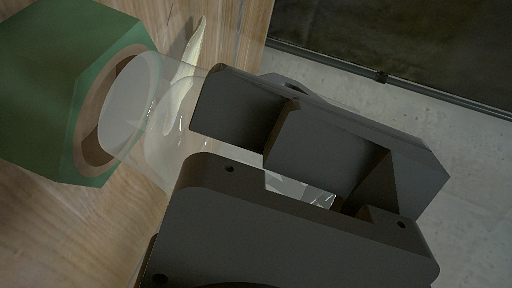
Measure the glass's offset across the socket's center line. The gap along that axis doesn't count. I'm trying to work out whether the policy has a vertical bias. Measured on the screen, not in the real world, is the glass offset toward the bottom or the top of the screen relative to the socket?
Top

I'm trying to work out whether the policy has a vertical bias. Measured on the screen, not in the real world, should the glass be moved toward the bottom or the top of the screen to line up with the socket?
Bottom

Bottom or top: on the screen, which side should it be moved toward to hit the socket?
bottom

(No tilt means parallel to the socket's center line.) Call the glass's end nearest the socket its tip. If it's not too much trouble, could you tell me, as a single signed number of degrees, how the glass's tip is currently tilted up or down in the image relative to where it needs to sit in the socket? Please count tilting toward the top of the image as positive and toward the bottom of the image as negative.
+3°
